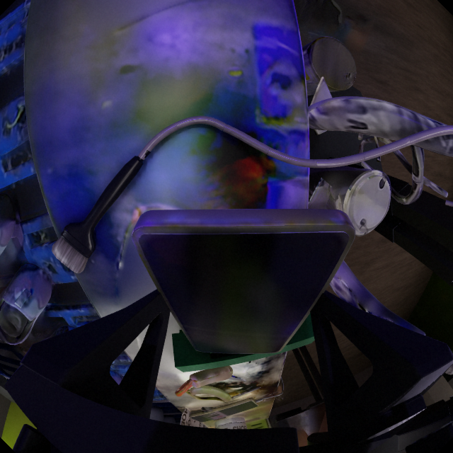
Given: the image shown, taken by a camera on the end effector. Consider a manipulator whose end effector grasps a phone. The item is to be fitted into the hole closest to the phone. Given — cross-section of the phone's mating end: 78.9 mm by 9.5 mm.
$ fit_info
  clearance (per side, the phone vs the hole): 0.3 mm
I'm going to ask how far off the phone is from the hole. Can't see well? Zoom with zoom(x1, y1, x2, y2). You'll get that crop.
zoom(130, 170, 380, 420)
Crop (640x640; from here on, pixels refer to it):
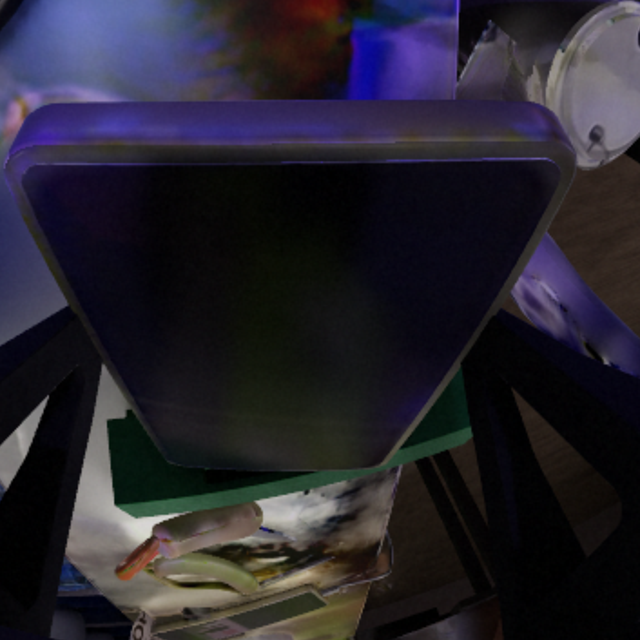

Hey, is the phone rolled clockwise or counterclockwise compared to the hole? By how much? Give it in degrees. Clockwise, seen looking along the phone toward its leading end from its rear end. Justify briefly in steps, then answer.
Across its leading end, its midline runs from (181,455) to (371,458)
Matched to the hole, that would run from (181,476) to (367,438)
So it's rolled about 14° clockwise
Final answer: 14° clockwise

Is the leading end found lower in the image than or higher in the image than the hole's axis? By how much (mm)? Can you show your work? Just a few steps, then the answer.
Leading end at (276,460), hole at (308,451)
Gap along the axis ≈ 0.1 mm
Pushed straight in, it lands at (276,460)
Its miss has a component of 7.1 px down in the image
Scale that way ≈ 2.51 px/mm
Offset = 7.1 / 2.51 = 2.8 mm
Final answer: 2.8 mm lower

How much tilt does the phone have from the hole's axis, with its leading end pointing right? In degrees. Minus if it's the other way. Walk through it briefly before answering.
Leading end at (276,460)
50 mm back along its center line: (279,419)
If it were straight, that would be at (277,420)
The difference has a component of 2.4 px right
At about 3.51 px/mm, that's 2.4 / 3.51 = 0.7 mm
Its rear end leans asin(0.7 / 50) = 1° that way, so its leading end points left
Final answer: -1

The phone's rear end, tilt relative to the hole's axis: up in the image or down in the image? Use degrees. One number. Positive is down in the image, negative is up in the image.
-1

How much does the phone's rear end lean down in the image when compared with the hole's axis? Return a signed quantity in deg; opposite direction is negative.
-1
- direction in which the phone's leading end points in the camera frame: [0.03, 0.73, 0.68]
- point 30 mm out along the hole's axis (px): (313,429)
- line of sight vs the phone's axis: 14°
